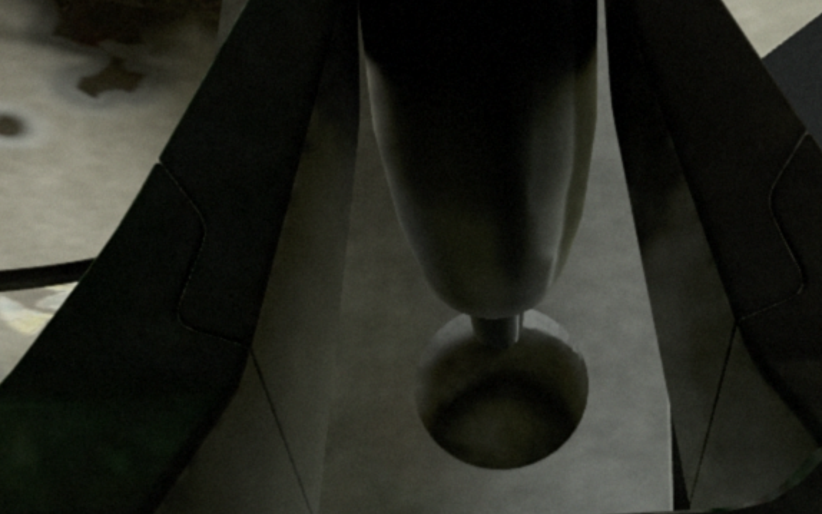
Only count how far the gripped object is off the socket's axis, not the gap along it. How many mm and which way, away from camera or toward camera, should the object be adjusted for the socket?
2.1 mm toward the camera.
